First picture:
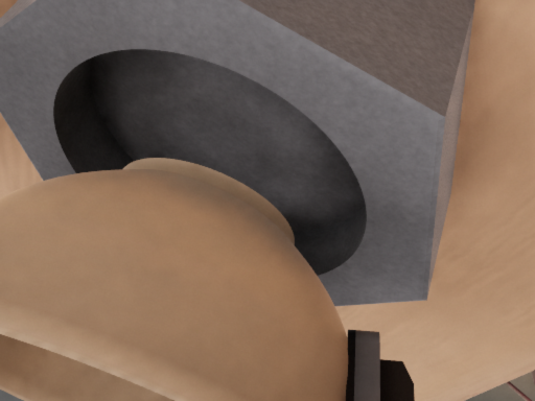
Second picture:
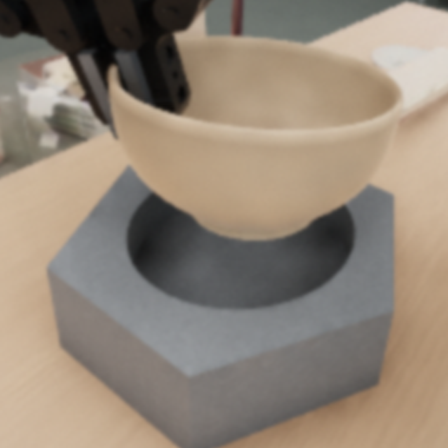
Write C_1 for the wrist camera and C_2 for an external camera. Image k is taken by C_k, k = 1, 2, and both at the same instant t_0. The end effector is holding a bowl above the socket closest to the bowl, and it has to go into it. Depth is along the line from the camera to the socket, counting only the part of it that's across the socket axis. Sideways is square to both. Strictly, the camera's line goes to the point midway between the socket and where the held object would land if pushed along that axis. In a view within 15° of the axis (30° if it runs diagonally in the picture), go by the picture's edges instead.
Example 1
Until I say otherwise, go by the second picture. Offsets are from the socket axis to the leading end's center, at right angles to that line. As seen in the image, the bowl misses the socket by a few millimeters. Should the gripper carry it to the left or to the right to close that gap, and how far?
To the left, 2.8 mm

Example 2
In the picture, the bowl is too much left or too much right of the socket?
Too much right

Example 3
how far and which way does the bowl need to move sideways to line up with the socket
2.8 mm left

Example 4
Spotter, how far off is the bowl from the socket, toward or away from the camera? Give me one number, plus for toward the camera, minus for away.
-9.3 mm

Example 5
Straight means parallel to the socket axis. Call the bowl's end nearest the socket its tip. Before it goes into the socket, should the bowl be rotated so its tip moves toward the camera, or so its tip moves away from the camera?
It should be rotated so its tip moves away from the camera.

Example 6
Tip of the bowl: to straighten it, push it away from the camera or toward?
Away

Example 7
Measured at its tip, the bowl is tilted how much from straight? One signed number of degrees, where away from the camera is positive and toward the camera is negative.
-6°
